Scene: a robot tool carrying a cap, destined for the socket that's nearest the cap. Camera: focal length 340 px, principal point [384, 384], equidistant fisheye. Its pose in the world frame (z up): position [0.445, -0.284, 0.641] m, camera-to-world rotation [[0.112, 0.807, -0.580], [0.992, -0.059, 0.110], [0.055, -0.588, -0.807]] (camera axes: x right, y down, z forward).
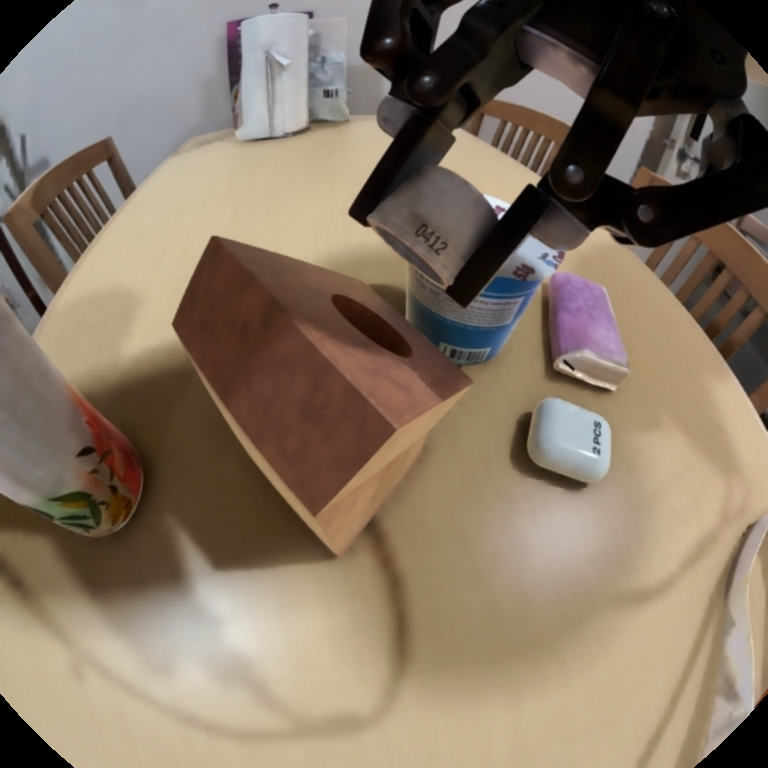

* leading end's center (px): [409, 255]
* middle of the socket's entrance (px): [373, 324]
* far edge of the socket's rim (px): [379, 315]
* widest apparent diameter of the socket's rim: 102 px
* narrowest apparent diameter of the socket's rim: 25 px
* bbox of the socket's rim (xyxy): [331, 293, 413, 358]
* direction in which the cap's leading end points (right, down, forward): [-0.65, 0.73, 0.20]
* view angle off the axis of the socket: 76°
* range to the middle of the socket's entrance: 11.1 cm
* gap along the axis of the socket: 24.9 mm
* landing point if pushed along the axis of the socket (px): [358, 323]
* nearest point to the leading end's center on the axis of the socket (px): [420, 263]
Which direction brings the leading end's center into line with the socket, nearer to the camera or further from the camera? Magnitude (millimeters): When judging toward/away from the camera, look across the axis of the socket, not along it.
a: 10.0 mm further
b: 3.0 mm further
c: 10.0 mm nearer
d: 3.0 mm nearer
a
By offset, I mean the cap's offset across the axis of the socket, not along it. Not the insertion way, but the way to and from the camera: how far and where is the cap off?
10.0 mm too close to the camera
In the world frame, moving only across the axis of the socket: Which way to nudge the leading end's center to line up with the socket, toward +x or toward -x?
-x
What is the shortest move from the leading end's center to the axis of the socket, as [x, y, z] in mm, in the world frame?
[-6.3, 5.3, -6.9]
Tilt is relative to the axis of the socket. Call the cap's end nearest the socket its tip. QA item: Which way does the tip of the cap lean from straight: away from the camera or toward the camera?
The tip leans 9° toward the camera.
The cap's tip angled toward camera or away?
toward
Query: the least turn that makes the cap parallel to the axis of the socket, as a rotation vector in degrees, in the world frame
[7, 6, -2]
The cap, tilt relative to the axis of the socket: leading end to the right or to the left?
left
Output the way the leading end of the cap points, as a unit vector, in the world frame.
[0.40, -0.66, -0.63]
